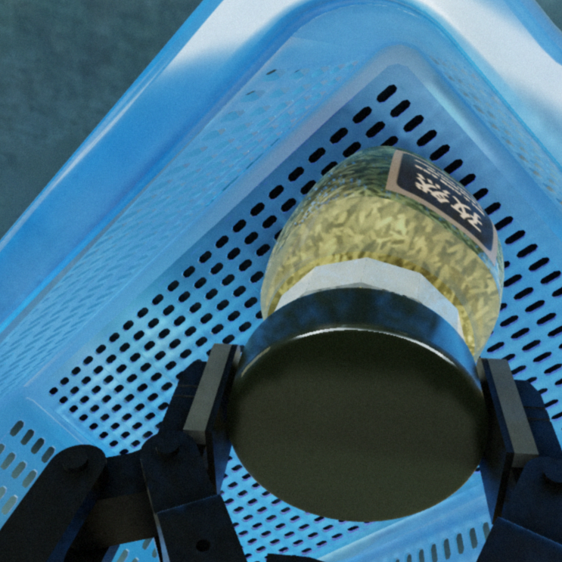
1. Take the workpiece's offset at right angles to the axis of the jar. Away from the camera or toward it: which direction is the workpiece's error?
Away from the camera.
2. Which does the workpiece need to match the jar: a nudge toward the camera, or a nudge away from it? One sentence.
It needs a nudge toward the camera.
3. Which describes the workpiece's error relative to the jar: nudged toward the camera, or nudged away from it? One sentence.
It's nudged away from the camera.
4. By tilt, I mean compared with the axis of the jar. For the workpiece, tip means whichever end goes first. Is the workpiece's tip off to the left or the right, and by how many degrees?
The left, 7°
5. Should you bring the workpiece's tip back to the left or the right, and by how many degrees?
The right, 7°
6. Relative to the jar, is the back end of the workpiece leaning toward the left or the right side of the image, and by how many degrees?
Toward the right side, 7 degrees
